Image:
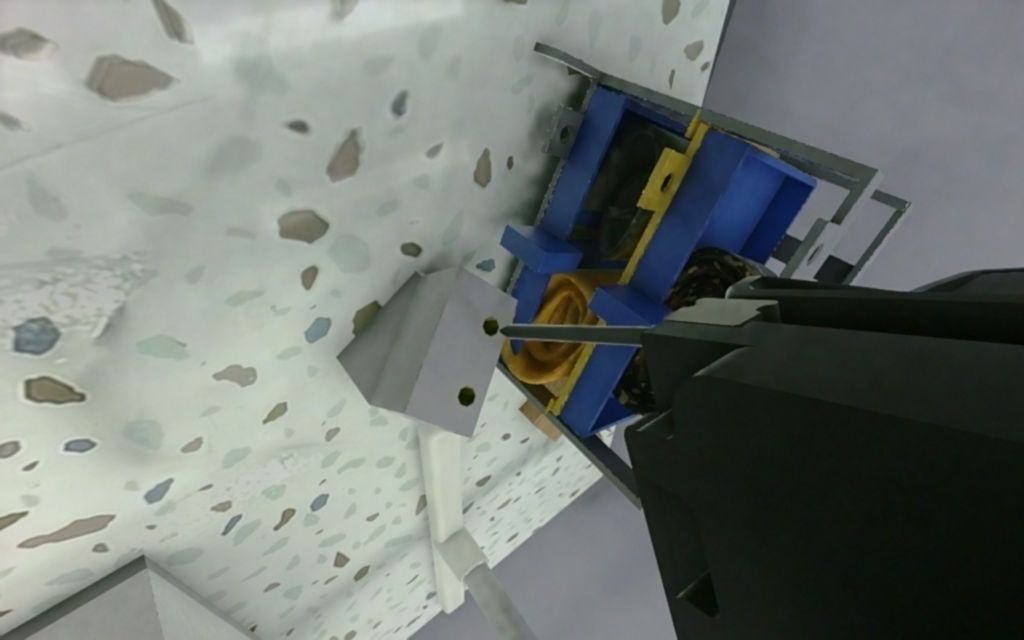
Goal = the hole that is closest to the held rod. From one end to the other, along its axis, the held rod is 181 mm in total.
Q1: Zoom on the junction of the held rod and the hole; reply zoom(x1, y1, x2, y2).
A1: zoom(440, 290, 540, 390)
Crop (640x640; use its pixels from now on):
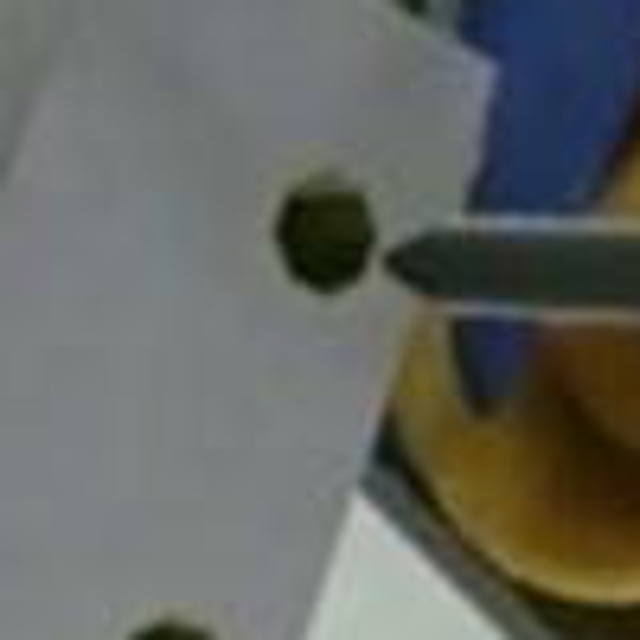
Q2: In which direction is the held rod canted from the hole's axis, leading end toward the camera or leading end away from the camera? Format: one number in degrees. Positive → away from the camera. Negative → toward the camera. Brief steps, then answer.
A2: If it were straight, the held rod would be seen about 35° from end-on
It's seen about 37° from end-on
Its back end leans 37 - 35 = 2° away from the camera, so its leading end points toward the camera
Final answer: -2
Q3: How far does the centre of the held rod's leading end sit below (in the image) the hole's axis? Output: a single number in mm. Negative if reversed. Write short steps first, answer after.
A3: Leading end at x=389, y=262, hole at x=326, y=233
Gap along the axis ≈ 12.6 mm
Pushed straight in, it lands at x=292, y=268
Its miss has a component of 32.5 px down in the image
Scale that way ≈ 13.22 px/mm
Offset = 32.5 / 13.22 = 2.5 mm
Final answer: 2.5
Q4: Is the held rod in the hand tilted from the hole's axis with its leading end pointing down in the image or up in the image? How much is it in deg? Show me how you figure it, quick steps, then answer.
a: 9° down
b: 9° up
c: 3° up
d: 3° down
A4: Leading end at x=389, y=262
20 mm back along its center line: x=568, y=269
If it were straight, that would be at x=562, y=253
The difference has a component of 16.9 px down in the image
At about 14.97 px/mm, that's 16.9 / 14.97 = 1.1 mm
Its back end leans asin(1.1 / 20) = 3° that way, so its leading end points up in the image
Final answer: c
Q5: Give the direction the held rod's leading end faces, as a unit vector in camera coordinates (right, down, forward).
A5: [-0.62, 0.00, 0.79]
